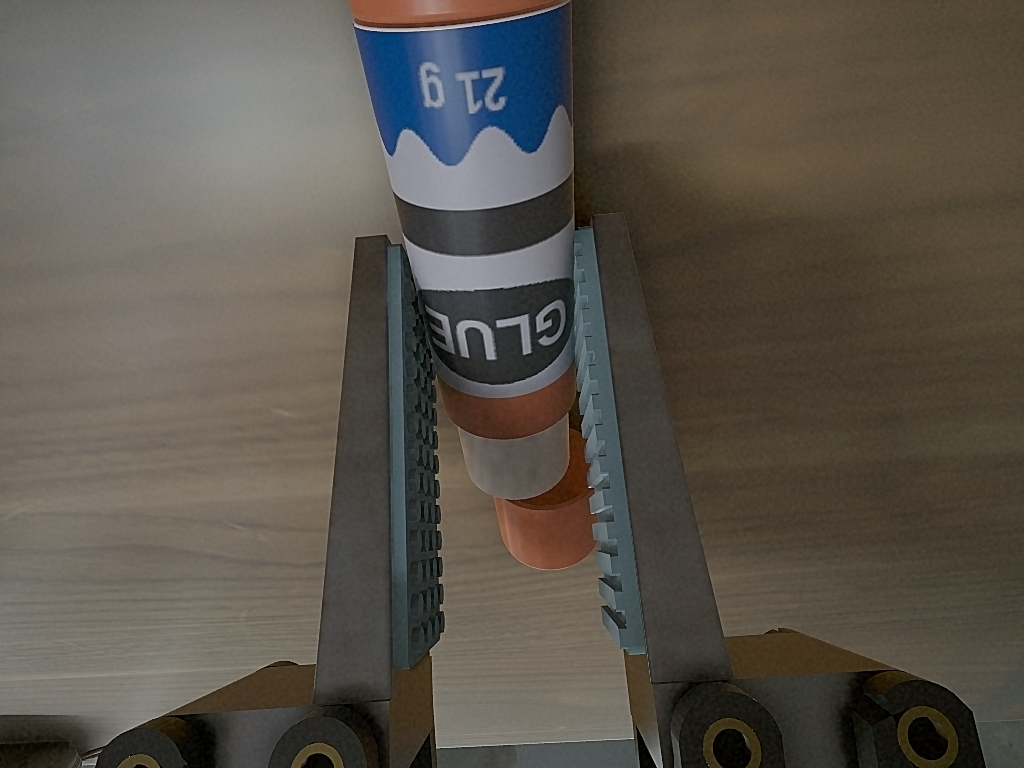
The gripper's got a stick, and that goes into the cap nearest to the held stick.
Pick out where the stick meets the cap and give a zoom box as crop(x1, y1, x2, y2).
crop(300, 30, 870, 600)
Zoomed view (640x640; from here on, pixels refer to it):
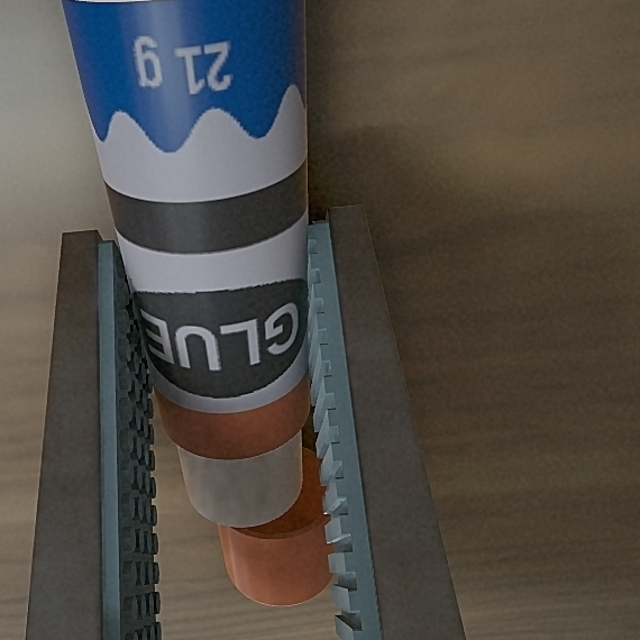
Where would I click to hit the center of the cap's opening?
[274, 487]
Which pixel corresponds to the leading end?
[244, 479]
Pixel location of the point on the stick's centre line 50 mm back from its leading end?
[215, 250]
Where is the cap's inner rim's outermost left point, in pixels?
[217, 493]
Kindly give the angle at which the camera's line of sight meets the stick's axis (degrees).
41 degrees
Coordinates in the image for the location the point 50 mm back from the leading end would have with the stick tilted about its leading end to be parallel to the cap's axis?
[211, 246]
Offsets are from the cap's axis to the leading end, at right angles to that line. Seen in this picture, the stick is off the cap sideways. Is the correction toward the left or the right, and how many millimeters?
Toward the right, 6 mm
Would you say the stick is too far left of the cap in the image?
Yes
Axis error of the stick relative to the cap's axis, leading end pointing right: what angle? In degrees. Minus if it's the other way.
-1
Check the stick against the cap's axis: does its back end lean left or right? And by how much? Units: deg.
right, 1 degree
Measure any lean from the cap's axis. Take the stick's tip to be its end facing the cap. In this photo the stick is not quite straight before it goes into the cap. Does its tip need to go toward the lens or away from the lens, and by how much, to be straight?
Toward the lens, 2°
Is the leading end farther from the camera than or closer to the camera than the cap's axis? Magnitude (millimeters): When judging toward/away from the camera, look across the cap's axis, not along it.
closer, 2 mm
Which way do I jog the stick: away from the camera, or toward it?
away
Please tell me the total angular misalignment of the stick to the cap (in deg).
2 degrees
